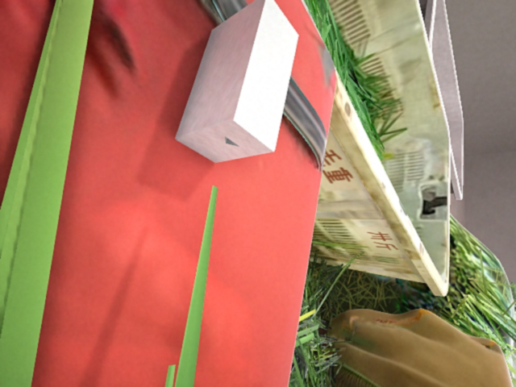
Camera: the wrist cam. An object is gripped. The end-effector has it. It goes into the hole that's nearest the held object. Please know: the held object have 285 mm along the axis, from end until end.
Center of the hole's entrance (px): [229, 142]
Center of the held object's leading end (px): [214, 186]
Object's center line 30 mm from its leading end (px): [195, 303]
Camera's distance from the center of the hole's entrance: 8.6 cm
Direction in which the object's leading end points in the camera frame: [0.09, -0.92, 0.38]
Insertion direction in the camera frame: [0.20, -0.93, 0.30]
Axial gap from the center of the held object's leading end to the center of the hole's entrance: 15.8 mm
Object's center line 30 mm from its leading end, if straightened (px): [184, 301]
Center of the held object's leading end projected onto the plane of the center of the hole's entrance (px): [228, 136]

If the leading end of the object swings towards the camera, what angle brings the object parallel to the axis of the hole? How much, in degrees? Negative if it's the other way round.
+6

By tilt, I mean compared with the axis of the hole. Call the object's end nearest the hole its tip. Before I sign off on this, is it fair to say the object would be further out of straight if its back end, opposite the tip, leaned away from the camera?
No

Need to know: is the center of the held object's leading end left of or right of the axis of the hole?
Left

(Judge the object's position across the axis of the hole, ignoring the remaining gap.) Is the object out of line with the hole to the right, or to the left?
left

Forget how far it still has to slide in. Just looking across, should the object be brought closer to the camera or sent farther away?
farther away

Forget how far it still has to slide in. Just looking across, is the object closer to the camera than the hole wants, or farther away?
closer

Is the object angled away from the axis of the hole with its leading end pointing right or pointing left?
Left

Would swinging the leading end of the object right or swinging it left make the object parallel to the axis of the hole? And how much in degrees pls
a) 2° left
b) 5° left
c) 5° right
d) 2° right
c
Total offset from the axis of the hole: 3.6 mm
